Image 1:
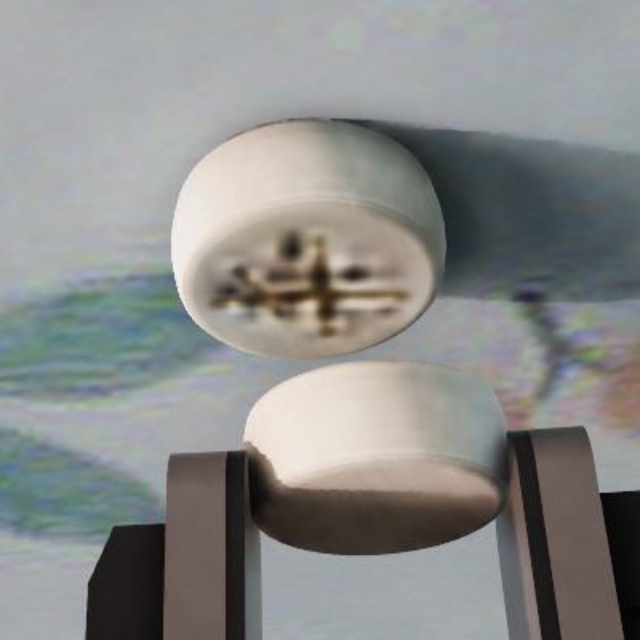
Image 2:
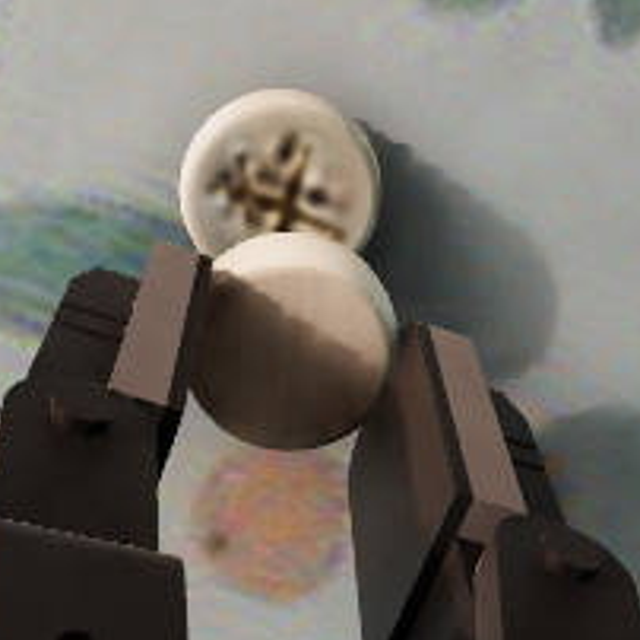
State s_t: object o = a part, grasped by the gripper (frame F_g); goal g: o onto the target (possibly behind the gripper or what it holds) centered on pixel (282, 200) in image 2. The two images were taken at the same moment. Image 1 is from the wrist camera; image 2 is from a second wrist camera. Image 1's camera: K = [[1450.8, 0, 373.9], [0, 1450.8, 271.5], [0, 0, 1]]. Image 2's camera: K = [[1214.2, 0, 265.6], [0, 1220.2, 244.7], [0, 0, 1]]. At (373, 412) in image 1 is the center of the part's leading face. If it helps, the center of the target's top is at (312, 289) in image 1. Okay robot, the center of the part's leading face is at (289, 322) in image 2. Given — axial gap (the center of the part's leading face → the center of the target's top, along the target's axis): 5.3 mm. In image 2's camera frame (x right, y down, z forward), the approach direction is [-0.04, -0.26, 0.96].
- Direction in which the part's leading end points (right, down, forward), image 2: [0.01, -0.37, 0.93]
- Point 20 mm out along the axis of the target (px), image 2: (292, 244)
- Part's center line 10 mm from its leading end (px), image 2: (289, 362)
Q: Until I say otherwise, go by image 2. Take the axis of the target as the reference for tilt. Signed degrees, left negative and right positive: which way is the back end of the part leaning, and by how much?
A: -4.0°
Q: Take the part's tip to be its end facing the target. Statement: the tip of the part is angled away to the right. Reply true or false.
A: true
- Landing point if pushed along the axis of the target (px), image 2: (286, 308)
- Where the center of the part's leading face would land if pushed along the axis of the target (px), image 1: (368, 365)
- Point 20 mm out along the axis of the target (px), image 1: (326, 485)
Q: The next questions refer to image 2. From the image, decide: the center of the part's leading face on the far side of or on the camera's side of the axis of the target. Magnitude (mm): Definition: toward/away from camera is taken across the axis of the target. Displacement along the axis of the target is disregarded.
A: 13.5 mm to the far side
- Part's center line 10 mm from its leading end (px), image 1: (381, 512)
